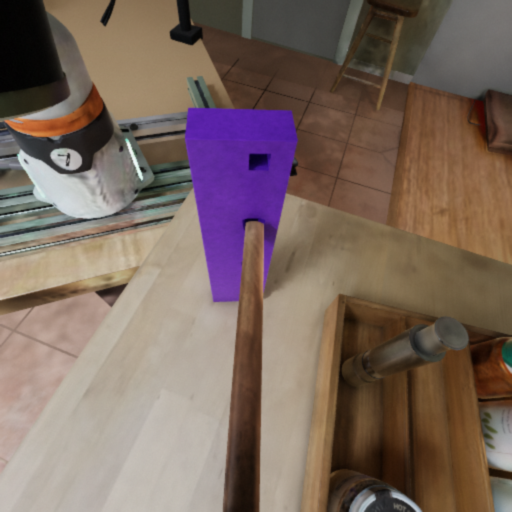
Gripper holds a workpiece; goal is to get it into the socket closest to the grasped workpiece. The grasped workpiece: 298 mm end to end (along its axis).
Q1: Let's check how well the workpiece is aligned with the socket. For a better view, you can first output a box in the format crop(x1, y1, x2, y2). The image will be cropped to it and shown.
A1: crop(210, 190, 310, 290)
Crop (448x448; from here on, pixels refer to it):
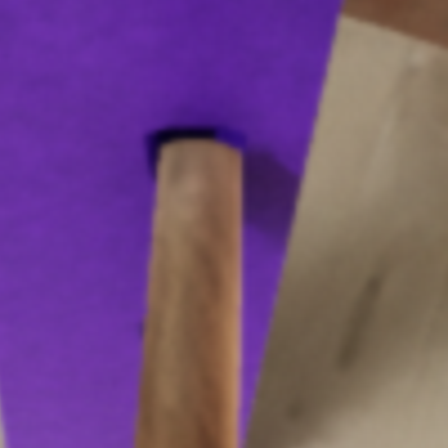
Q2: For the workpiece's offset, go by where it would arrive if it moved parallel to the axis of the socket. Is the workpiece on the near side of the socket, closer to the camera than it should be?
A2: Yes
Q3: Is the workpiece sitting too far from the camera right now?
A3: No
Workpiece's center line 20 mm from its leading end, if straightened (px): (206, 267)
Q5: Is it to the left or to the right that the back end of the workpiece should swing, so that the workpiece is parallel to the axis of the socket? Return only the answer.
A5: Right
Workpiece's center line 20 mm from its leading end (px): (193, 267)
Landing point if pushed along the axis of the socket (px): (197, 147)
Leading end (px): (198, 162)
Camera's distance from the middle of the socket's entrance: 20.9 cm
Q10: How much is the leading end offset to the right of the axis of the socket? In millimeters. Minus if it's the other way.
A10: 0.6
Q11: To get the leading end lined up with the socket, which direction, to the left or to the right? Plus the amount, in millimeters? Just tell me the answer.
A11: 0.6 mm left
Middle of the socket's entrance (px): (194, 156)
